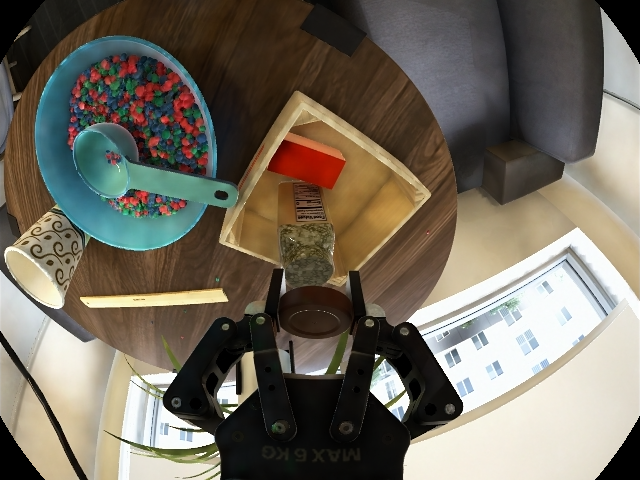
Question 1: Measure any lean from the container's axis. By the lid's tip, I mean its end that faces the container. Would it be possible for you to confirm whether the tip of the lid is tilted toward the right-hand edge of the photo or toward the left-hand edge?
It is tilted toward the right-hand edge.

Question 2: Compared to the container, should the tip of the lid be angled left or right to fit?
Left.

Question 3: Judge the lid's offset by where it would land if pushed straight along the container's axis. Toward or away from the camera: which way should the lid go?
Away from the camera

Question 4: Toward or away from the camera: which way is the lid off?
Toward the camera

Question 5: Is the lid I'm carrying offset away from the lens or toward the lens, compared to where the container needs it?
It's offset toward the lens.
